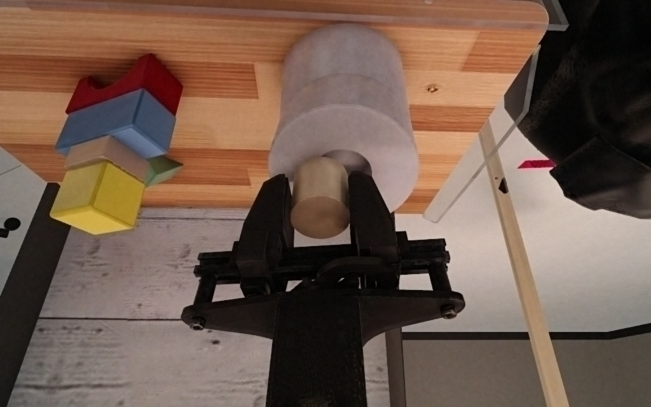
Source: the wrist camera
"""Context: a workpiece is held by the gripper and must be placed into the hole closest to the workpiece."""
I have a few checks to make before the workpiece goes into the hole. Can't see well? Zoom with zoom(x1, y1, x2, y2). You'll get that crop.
zoom(240, 100, 390, 250)
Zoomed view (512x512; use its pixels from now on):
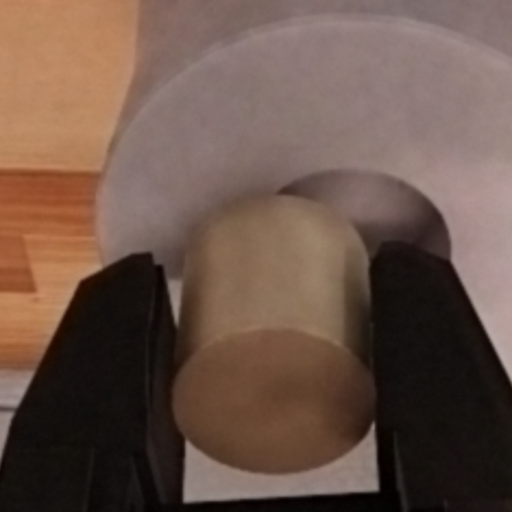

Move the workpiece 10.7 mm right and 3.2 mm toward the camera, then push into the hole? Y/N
No. Tilt the workpiece's back end 4° left, pivoting on its leading end. Then make that move, and slide it straight in.
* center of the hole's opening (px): (349, 252)
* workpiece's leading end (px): (276, 268)
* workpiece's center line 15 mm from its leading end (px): (275, 334)
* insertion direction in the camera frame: [0.07, -0.67, 0.74]
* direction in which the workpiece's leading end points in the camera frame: [0.00, -0.67, 0.74]
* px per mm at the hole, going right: 6.7
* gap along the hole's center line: 1.4 mm
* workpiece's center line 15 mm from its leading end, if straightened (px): (268, 334)
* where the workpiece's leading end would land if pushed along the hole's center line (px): (277, 263)
